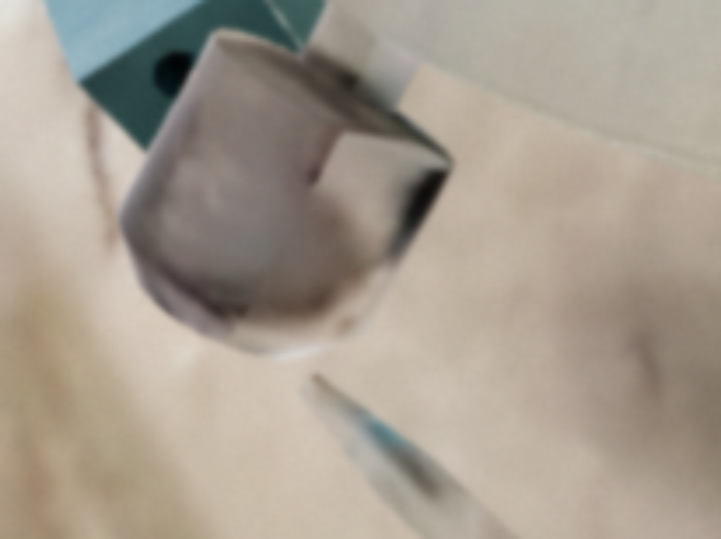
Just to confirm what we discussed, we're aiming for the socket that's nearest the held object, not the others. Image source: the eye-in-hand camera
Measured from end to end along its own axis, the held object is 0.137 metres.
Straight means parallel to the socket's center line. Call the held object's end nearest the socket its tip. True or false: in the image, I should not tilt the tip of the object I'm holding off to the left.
True
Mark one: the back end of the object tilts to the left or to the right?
right
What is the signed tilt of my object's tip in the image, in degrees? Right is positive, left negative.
-17°
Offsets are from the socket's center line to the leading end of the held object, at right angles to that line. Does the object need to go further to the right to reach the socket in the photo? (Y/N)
Y
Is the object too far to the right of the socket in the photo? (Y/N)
N
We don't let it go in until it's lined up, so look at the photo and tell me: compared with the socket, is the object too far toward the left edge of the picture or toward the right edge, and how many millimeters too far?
Toward the left edge, 3.5 mm
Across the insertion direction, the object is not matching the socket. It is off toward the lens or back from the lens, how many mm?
Back from the lens, 3.9 mm.
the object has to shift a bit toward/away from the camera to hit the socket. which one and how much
toward, 3.9 mm
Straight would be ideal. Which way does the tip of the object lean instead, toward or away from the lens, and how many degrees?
Toward the lens, 14°
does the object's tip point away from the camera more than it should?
no
